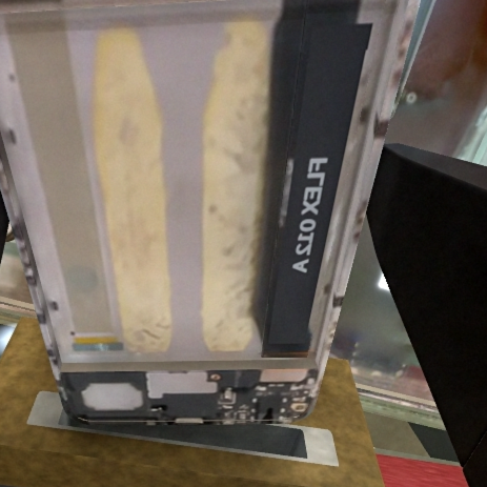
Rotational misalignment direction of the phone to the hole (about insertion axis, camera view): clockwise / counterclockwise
counterclockwise
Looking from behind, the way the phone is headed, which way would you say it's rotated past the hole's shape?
Counterclockwise.
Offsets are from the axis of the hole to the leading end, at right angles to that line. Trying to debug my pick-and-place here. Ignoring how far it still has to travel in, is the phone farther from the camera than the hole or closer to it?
Closer
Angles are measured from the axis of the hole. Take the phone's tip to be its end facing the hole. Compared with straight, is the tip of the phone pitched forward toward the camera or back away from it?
The tip is pitched back away from the camera.
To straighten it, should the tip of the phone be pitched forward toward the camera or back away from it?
The tip should be pitched forward toward the camera.
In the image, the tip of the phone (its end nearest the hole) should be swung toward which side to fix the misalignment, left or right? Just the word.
left
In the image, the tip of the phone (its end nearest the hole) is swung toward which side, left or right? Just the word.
right
